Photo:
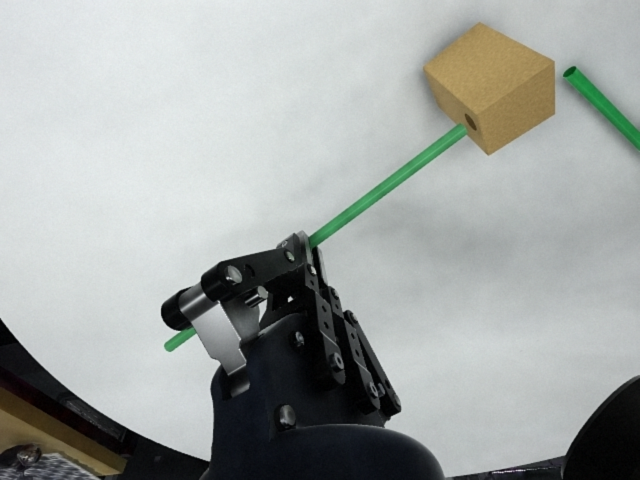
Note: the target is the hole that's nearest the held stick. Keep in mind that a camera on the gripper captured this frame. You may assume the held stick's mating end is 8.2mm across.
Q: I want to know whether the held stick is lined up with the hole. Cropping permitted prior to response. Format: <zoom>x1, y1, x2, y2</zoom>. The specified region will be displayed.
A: <zoom>410, 80, 510, 180</zoom>
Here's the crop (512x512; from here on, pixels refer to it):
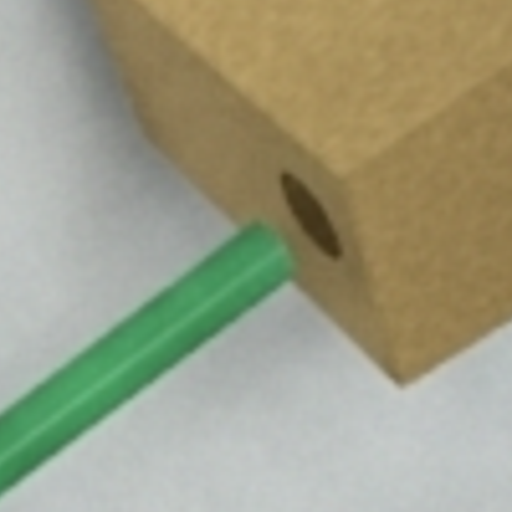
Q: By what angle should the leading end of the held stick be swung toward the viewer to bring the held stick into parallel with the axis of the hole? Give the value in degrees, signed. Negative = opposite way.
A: +10
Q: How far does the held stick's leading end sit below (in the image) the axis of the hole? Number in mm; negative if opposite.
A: +0.8
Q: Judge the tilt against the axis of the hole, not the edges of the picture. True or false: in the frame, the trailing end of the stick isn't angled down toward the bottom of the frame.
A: False
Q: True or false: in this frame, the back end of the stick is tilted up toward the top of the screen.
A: False
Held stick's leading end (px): [270, 250]
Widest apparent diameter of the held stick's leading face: 69 px
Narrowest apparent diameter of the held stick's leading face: 30 px
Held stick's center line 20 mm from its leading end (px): [121, 361]
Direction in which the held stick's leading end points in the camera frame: [0.79, -0.58, -0.17]
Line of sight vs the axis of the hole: 77°
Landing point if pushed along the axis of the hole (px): [319, 217]
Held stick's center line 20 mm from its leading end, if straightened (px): [112, 358]
